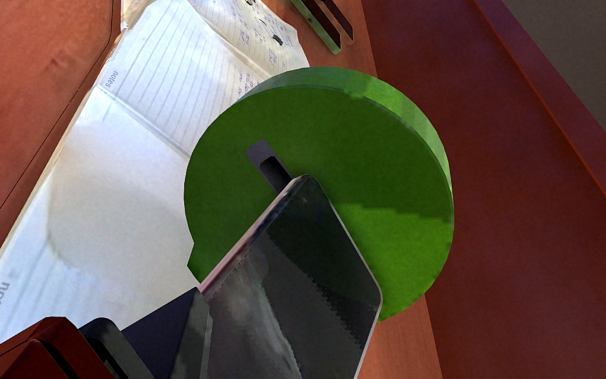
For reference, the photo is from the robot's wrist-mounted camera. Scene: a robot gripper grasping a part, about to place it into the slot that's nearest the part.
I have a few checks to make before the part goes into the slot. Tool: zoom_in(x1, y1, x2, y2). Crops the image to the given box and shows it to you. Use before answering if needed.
zoom_in(150, 9, 520, 379)
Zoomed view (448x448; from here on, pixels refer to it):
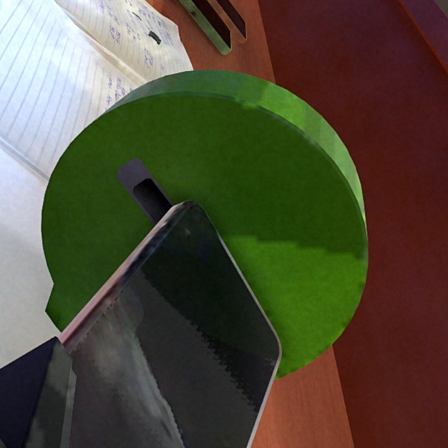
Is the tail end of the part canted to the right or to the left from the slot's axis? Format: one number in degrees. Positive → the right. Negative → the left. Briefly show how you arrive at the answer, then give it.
Leading end at [232, 275]
50 mm back along its center line: [191, 350]
If it were straight, that would be at [211, 350]
The difference has a component of 18.5 px to the left
At about 3.01 px/mm, that's 18.5 / 3.01 = 6.1 mm
Its tail end leans asin(6.1 / 50) = 7° that way, so its leading end points to the right
Answer: -7
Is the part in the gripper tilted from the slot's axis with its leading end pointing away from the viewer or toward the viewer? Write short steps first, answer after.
If it were straight, the part would be seen about 31° from end-on
It's seen about 35° from end-on
Its tail end leans 35 - 31 = 4° away from the viewer, so its leading end points toward the viewer
Answer: Toward
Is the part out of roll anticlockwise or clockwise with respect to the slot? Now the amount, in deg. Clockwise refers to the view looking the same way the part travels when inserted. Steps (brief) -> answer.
Across its leading end, its midline runs from [191, 204] to [272, 343]
Matched to the slot, that would run from [184, 207] to [279, 340]
So it's rolled about 6° clockwise
Answer: 6° clockwise
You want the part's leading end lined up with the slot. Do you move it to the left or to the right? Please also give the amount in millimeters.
16.7 mm left
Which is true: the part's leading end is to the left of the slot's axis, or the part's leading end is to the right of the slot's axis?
Right
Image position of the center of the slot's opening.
[195, 256]
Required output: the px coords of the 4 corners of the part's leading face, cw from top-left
[181, 208], [200, 200], [282, 340], [262, 345]
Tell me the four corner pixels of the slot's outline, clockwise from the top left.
[129, 189], [149, 176], [258, 320], [238, 330]
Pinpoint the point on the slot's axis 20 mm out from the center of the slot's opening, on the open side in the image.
[185, 281]
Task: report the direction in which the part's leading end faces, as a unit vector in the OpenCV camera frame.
[0.34, -0.42, 0.84]
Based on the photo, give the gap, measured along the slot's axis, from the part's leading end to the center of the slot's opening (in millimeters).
5.1
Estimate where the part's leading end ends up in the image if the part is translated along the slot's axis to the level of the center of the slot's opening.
[234, 269]
